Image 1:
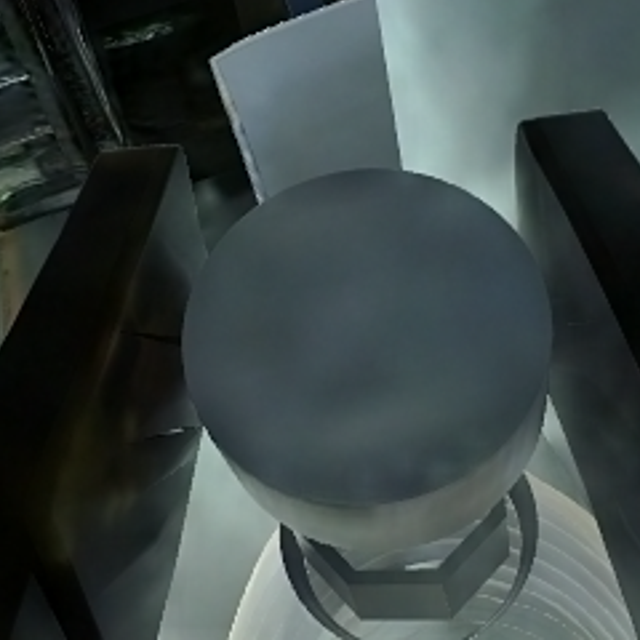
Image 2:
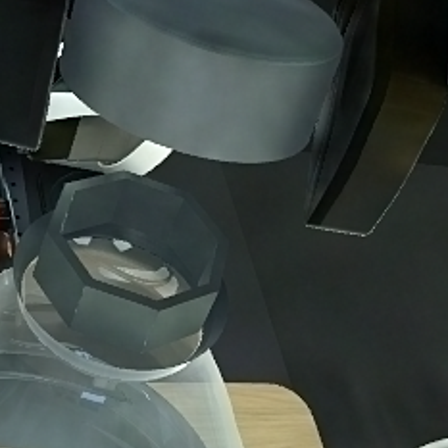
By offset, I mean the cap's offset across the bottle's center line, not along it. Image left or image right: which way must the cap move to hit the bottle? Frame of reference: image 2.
Image right
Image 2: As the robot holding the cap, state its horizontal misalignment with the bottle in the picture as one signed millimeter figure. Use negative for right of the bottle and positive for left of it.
+1 mm
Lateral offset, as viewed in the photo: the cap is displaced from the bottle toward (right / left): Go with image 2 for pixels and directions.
Left
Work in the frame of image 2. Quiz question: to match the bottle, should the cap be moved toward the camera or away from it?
Toward it
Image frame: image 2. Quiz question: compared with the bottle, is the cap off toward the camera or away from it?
Away from it
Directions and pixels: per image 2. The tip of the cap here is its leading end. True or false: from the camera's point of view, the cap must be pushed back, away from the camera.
False
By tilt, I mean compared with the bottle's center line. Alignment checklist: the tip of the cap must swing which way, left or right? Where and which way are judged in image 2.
left
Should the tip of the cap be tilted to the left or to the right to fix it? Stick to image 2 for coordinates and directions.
The tip should be tilted to the left.
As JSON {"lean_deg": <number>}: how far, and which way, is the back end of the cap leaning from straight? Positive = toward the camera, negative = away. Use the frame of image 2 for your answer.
{"lean_deg": -11}
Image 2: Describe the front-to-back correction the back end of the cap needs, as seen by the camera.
Leaning toward the camera
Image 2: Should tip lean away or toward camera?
away
